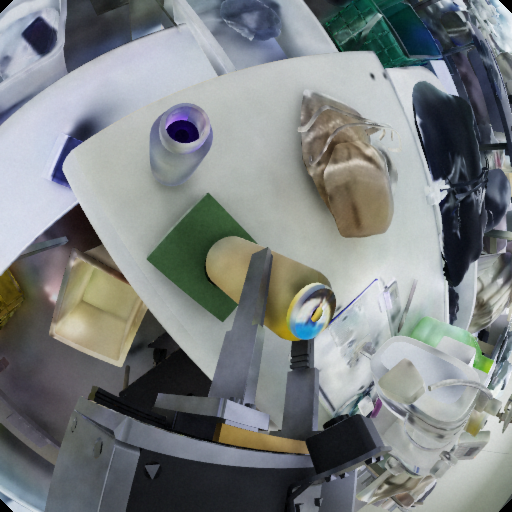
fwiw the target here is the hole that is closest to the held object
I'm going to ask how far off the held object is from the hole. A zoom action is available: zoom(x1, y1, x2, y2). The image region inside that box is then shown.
zoom(140, 140, 360, 360)
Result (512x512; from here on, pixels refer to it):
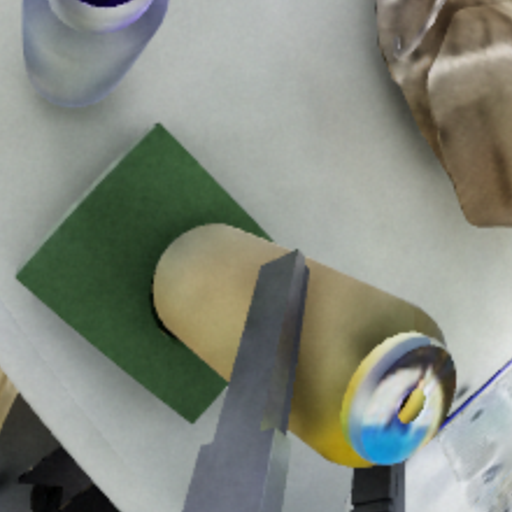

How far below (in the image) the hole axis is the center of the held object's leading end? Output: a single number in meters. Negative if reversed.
-0.0062

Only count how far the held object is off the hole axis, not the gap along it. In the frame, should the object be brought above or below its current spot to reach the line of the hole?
Below

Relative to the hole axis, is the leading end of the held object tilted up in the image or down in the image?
up

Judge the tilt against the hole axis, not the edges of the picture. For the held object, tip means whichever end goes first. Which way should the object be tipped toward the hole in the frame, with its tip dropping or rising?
dropping

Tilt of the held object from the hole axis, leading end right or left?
left

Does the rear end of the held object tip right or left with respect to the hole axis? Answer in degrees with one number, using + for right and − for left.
+8.5

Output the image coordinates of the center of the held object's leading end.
(207, 282)

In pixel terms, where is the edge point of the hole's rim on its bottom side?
(210, 352)

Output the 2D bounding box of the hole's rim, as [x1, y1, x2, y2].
[149, 234, 265, 352]

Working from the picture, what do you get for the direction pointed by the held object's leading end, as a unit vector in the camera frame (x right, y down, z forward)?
[-0.51, -0.24, 0.83]

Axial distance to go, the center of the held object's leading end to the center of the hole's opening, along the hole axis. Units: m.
Can't tell exactly at this size: probably 0.0000 to 0.0190 m. A closer look would settle it.

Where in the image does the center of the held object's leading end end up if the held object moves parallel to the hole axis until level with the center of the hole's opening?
(204, 280)

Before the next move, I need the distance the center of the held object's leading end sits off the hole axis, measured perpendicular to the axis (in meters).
0.0066
